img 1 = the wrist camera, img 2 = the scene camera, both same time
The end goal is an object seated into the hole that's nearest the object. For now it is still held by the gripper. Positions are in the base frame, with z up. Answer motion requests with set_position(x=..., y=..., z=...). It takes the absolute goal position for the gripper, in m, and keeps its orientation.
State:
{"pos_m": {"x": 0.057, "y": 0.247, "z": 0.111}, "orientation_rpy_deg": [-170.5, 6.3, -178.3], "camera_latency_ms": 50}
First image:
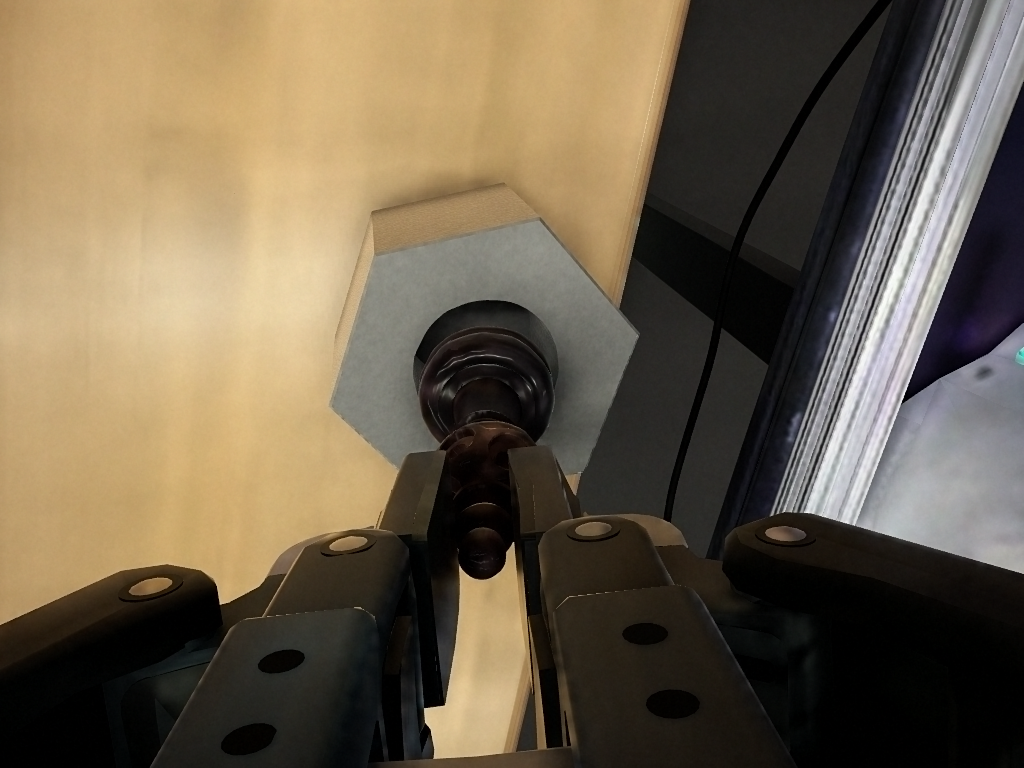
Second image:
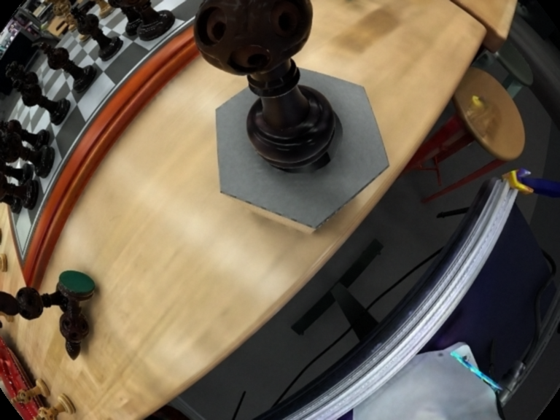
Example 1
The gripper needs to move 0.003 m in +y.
set_position(x=0.057, y=0.250, z=0.111)
